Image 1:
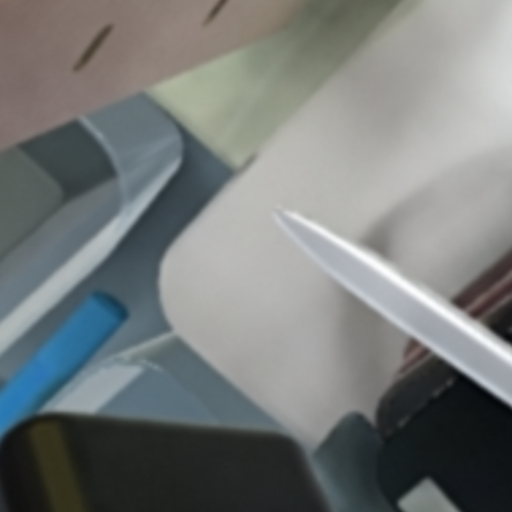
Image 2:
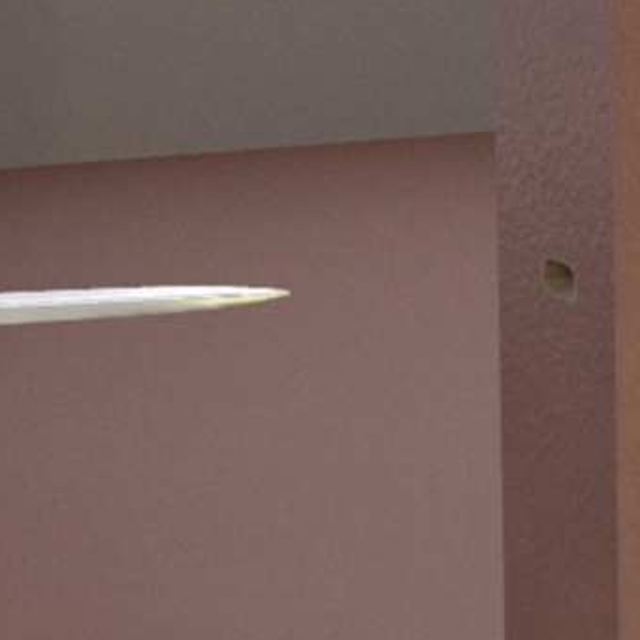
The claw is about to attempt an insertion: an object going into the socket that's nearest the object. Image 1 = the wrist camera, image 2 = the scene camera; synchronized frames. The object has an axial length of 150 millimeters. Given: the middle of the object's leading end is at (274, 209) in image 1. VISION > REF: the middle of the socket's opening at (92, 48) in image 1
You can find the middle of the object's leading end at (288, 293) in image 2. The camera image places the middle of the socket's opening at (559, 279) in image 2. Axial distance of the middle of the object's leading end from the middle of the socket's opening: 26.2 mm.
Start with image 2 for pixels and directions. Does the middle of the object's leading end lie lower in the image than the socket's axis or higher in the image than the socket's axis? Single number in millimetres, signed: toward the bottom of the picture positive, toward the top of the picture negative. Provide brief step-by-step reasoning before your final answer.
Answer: Leading end at (288, 293), socket at (559, 279)
Gap along the axis ≈ 26.2 mm
Pushed straight in, it lands at (547, 263)
Its miss has a component of 17.2 px toward the top of the picture
Scale that way ≈ 10.71 px/mm
Offset = 17.2 / 10.71 = 1.6 mm
Answer: -1.6

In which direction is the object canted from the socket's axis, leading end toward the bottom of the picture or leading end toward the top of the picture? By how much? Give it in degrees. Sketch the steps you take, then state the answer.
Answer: Leading end at (288, 293)
20 mm back along its center line: (87, 304)
If it were straight, that would be at (84, 316)
The difference has a component of 12.0 px toward the top of the picture
At about 11.05 px/mm, that's 12.0 / 11.05 = 1.1 mm
Its tail end leans asin(1.1 / 20) = 3° that way, so its leading end points toward the bottom of the picture
Answer: down, 3 degrees

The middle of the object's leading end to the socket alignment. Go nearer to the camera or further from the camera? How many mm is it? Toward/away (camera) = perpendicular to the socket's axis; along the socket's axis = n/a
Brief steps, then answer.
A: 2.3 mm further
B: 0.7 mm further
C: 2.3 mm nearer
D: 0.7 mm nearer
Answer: Image 2: leading end at (288, 293), socket at (559, 279)
Image 1: leading end at (274, 209), socket at (92, 48)
Let g be the gap along the axis, d the offset away from image 2's camera, and s the offset downward in image 2
s ≈ -1.6 mm
In image 2 it looks 24.7 mm out along the axis: 0.91 g + 0.42 d = 24.7
In image 1 it looks 2.8 mm across the axis (down is positive): 0.82 d - 0.57 s = 2.8
Solving: g = 26.1 mm, d = 2.3 mm
Answer: C

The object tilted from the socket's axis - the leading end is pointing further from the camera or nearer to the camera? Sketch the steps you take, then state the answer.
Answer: If it were straight, the object would be seen about 68° from end-on
It's seen about 65° from end-on
Its tail end leans 68 - 65 = 3° nearer to the camera, so its leading end points further from the camera
Answer: further
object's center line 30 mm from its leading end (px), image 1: (492, 362)
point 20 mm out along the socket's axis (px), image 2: (362, 302)
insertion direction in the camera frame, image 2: [0.94, -0.12, 0.32]
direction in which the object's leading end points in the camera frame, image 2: [0.93, -0.06, 0.36]
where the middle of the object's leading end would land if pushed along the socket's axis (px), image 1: (75, 67)
